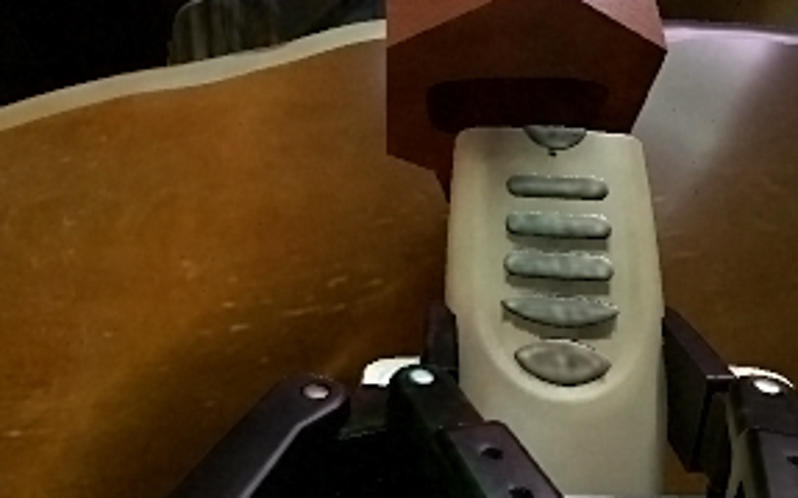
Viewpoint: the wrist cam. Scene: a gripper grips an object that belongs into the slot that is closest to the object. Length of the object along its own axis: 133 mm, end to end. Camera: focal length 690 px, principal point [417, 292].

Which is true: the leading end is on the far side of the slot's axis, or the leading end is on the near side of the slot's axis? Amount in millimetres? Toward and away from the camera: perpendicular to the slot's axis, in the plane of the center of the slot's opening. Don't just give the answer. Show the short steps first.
Leading end at [544, 148], slot at [515, 108]
Gap along the axis ≈ 19.2 mm
Pushed straight in, it lands at [537, 93]
Its miss has a component of 10.8 px to the near side
Scale that way ≈ 2.44 px/mm
Offset = 10.8 / 2.44 = 4.4 mm
So: near side, 4.4 mm

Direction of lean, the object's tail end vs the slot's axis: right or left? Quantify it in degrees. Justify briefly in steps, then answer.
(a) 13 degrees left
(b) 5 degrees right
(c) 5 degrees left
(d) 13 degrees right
Leading end at [544, 148]
50 mm back along its center line: [550, 324]
If it were straight, that would be at [567, 317]
The difference has a component of 17.6 px left
At about 4.32 px/mm, that's 17.6 / 4.32 = 4.1 mm
Its tail end leans asin(4.1 / 50) = 5° that way, so its leading end points right
So: c

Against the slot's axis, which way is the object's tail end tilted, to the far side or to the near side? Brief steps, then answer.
If it were straight, the object would be seen about 52° from end-on
It's seen about 56° from end-on
Its tail end leans 56 - 52 = 4° to the far side, so its leading end points to the near side
So: far side
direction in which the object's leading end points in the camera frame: [0.04, -0.92, 0.39]
